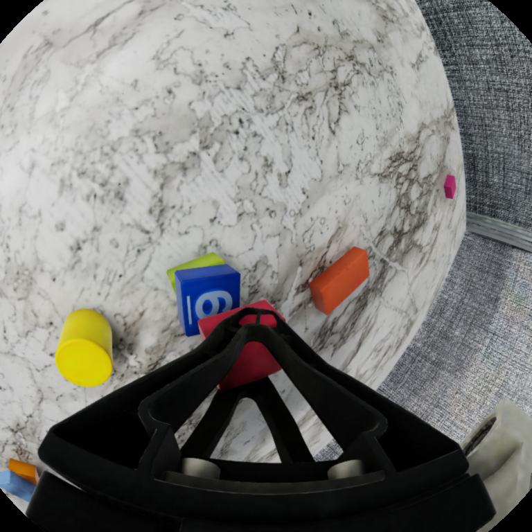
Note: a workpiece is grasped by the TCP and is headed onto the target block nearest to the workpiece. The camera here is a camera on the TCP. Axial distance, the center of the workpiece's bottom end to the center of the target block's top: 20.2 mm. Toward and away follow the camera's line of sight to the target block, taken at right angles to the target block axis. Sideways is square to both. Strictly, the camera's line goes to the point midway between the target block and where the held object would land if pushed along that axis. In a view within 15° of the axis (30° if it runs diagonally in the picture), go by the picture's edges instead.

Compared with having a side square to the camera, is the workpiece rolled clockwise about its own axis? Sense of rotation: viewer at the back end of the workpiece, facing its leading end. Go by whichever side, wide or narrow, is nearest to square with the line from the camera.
Yes
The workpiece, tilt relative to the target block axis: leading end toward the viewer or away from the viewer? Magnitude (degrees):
Toward, 4°
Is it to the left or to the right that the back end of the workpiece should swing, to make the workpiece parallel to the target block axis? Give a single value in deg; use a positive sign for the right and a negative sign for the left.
4
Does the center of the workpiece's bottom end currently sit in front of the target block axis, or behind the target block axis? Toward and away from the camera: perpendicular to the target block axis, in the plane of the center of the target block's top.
Behind
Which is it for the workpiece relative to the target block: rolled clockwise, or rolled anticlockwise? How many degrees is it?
Anticlockwise, 7°
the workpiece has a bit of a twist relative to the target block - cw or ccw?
ccw
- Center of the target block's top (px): (213, 306)
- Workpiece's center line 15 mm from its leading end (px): (251, 360)
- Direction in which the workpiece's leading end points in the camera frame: [-0.50, -0.39, 0.77]
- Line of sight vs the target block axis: 34°
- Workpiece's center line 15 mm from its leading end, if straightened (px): (252, 357)
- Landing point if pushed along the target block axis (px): (217, 314)
